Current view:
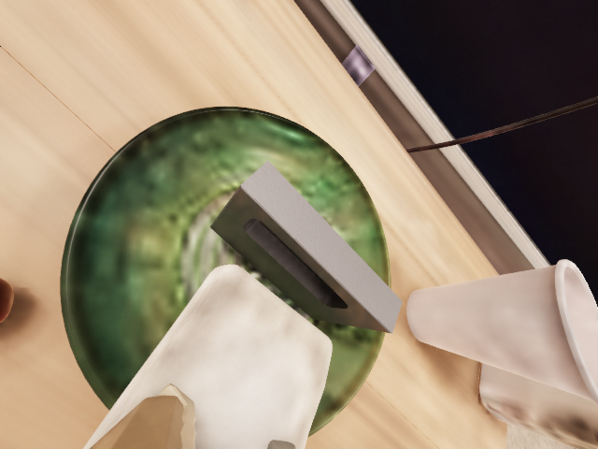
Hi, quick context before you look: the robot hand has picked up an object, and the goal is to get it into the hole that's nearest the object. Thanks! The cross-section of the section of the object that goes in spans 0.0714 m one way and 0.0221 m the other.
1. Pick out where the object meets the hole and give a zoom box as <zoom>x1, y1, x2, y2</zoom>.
<zoom>80, 119, 410, 449</zoom>
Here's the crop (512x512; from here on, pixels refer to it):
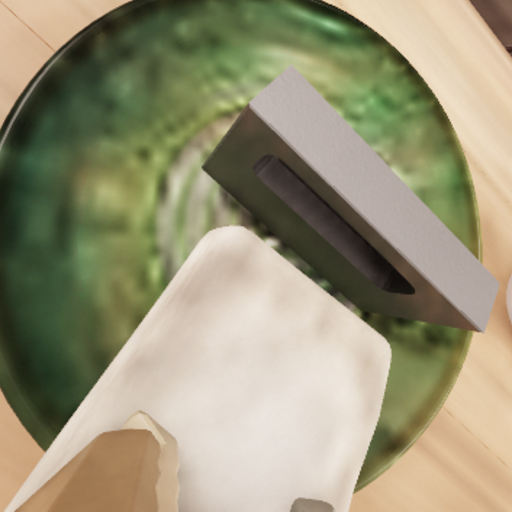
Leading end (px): (312, 287)
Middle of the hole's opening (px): (334, 231)
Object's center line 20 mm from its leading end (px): (279, 354)
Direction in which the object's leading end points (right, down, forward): [0.41, -0.72, 0.56]
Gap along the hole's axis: 2.18 cm
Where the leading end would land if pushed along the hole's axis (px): (348, 232)
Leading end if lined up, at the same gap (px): (299, 283)
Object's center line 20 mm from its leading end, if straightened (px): (272, 349)
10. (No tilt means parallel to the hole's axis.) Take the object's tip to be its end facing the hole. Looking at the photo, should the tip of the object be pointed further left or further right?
It should be pointed further right.
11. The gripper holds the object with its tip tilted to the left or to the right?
The tip is tilted to the left.
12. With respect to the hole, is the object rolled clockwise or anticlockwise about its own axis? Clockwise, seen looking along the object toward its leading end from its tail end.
Clockwise
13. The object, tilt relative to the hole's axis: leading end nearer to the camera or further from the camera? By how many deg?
2.1 deg further
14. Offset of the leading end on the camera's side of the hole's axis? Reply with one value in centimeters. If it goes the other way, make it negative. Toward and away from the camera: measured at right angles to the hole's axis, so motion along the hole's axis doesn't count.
0.57
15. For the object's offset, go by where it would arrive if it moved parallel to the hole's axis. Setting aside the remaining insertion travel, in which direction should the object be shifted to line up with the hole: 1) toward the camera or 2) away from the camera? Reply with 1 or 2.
2
